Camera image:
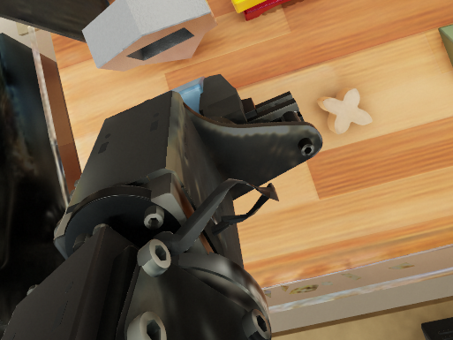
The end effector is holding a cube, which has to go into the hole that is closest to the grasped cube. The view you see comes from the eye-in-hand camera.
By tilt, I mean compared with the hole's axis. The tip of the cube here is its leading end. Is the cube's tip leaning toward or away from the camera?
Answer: It's leaning toward the camera.
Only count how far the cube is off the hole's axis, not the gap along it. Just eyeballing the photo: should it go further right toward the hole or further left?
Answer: It should go further right.
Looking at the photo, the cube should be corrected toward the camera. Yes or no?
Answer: No
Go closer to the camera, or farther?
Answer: Farther.
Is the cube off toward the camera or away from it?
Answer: toward
